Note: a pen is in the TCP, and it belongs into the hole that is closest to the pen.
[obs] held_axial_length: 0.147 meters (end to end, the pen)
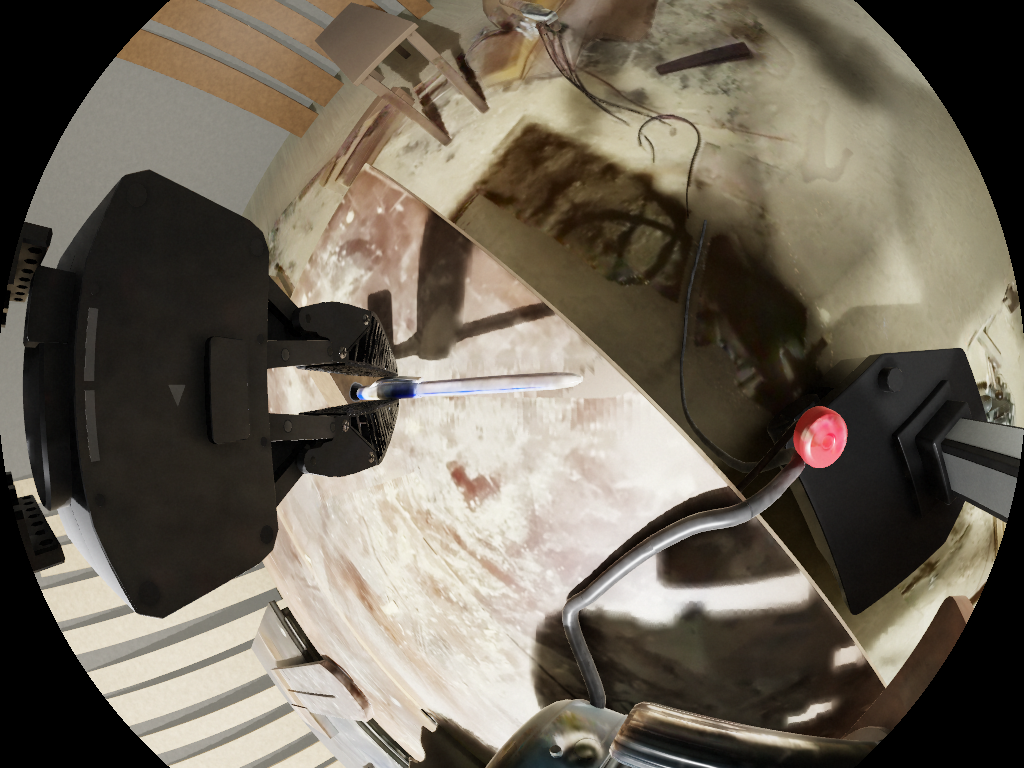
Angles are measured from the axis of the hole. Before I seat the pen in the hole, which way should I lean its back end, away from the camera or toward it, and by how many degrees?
Away from the camera, by 7.3 degrees.
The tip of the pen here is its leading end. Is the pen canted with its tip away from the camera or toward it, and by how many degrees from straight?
Tip away from the camera, 7.3°
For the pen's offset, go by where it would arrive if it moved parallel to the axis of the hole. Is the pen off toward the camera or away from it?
away
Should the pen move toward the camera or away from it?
toward
